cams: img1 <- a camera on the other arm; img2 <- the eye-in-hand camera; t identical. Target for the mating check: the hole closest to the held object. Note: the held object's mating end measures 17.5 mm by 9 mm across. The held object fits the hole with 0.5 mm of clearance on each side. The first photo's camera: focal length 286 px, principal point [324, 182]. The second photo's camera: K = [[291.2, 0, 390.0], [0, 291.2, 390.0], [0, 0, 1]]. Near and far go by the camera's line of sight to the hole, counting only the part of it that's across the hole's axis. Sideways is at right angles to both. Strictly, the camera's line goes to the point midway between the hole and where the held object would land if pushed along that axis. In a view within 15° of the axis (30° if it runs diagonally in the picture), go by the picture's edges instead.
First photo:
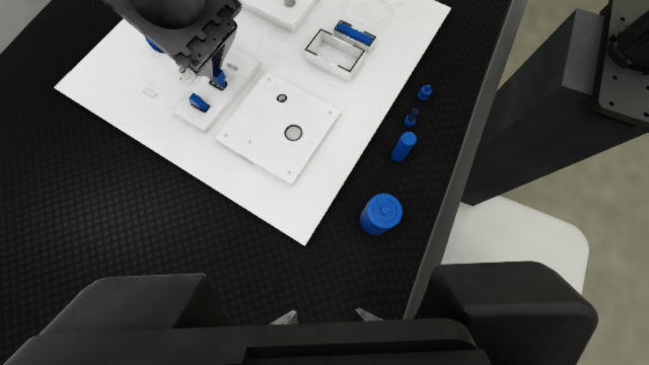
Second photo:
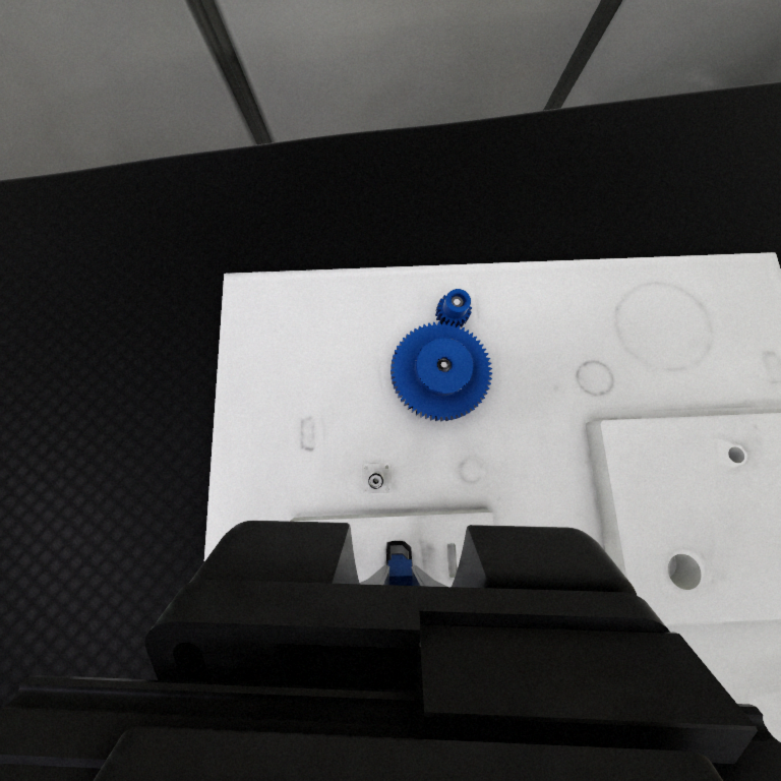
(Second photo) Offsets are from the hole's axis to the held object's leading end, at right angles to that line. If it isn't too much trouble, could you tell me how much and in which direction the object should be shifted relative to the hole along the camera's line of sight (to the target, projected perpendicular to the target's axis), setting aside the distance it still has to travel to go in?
2.0 mm toward the camera
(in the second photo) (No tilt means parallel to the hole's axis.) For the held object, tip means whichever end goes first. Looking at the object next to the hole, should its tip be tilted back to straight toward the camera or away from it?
Its tip should be tilted back away from the camera.
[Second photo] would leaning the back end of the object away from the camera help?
no
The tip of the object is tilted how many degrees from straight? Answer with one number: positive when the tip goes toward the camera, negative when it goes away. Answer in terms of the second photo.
+6°
